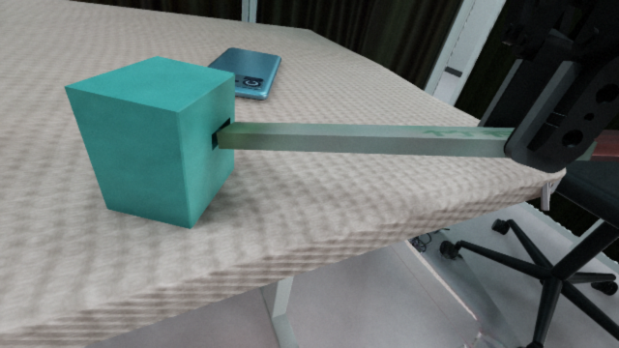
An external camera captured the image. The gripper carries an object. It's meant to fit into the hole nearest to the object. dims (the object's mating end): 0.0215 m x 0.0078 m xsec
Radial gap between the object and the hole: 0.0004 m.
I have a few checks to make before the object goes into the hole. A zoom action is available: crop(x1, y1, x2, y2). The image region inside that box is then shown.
crop(160, 80, 380, 300)
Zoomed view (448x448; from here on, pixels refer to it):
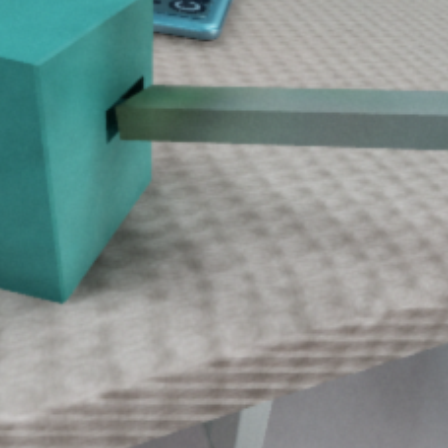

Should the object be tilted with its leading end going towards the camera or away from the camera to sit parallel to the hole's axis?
Towards

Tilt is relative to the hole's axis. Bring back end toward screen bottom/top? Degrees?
Toward screen bottom, 11°

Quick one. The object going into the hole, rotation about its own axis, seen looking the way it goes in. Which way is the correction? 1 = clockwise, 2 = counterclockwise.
2

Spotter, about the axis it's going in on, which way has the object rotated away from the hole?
Clockwise

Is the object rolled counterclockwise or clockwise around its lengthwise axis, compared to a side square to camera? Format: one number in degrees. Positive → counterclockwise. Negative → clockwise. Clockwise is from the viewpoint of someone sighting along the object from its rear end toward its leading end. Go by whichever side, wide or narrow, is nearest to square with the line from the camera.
17

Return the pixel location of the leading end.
(136, 110)

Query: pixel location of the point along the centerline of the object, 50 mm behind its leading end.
(340, 116)

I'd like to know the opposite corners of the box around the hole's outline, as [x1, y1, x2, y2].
[105, 74, 144, 144]

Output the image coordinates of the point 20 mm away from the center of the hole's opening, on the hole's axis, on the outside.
(204, 125)

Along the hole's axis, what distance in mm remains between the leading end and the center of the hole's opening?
3.0 mm
